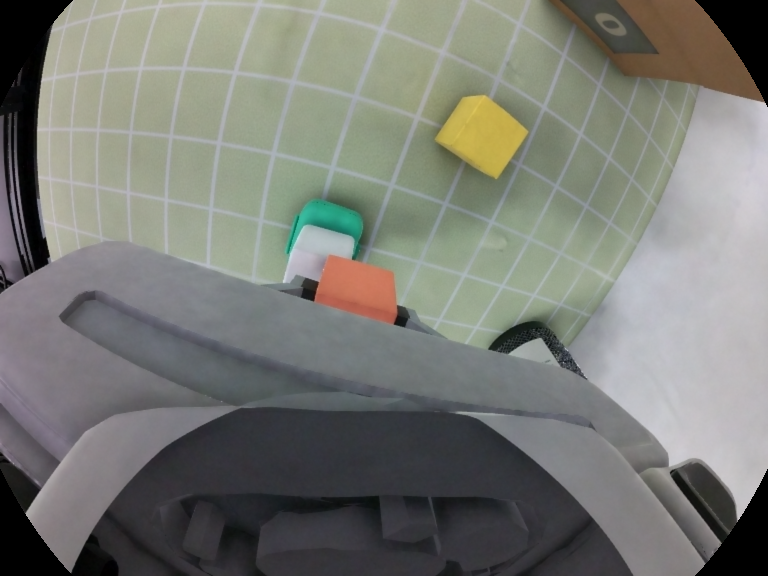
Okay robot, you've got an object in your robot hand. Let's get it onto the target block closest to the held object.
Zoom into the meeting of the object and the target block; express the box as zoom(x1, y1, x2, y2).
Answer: zoom(200, 160, 460, 420)
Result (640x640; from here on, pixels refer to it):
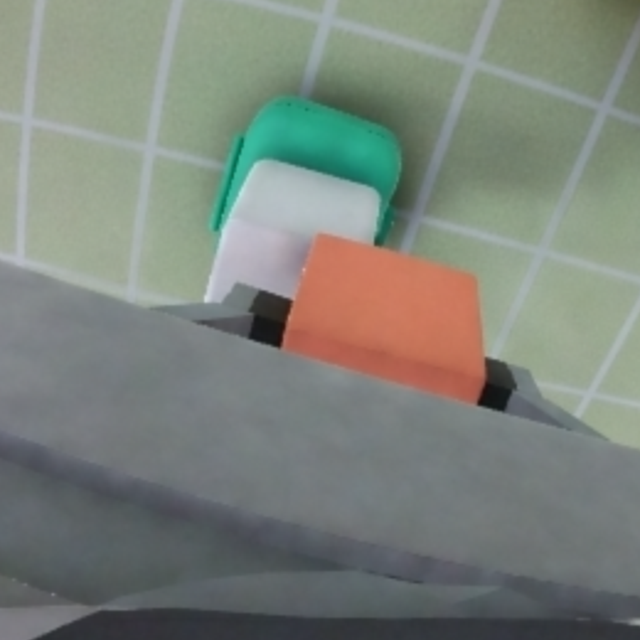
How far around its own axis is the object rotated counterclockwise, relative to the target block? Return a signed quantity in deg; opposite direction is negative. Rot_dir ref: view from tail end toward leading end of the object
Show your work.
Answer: Across its leading end, its midline runs from (301, 301) to (455, 339)
Matched to the target block, that would run from (302, 297) to (453, 344)
So it's rolled about 4° counterclockwise
Answer: +4
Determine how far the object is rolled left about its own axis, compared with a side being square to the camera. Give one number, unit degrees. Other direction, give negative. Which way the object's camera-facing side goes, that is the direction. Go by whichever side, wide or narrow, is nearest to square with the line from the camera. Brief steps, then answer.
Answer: Across its leading end, its midline runs from (301, 301) to (455, 339)
Square to the camera, that would run from (300, 307) to (456, 334)
So it's rolled about 5° right
Answer: -5
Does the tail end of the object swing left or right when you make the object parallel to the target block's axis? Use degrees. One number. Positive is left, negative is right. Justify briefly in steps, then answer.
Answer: Leading end at (378, 320)
10 mm back along its center line: (374, 347)
If it were straight, that would be at (378, 348)
The difference has a component of 4.7 px left
At about 4.85 px/mm, that's 4.7 / 4.85 = 1.0 mm
Its tail end leans asin(1.0 / 10) = 6° that way, so its leading end points right
Answer: -6
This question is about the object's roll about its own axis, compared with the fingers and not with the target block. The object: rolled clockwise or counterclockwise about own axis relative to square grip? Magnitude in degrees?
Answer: Counterclockwise, 4°
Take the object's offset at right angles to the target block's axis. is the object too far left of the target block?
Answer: no
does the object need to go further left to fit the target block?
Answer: yes
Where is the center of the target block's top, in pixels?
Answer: (280, 297)
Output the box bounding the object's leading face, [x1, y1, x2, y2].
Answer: [289, 230, 479, 399]
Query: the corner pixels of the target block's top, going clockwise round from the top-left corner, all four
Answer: (221, 213), (374, 255), (334, 371), (196, 336)
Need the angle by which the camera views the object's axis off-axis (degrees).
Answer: 34°
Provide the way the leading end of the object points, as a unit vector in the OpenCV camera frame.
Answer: [0.01, -0.55, 0.84]
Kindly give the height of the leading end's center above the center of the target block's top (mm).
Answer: 4.3 mm
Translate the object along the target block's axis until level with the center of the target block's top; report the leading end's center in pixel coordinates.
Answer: (378, 310)
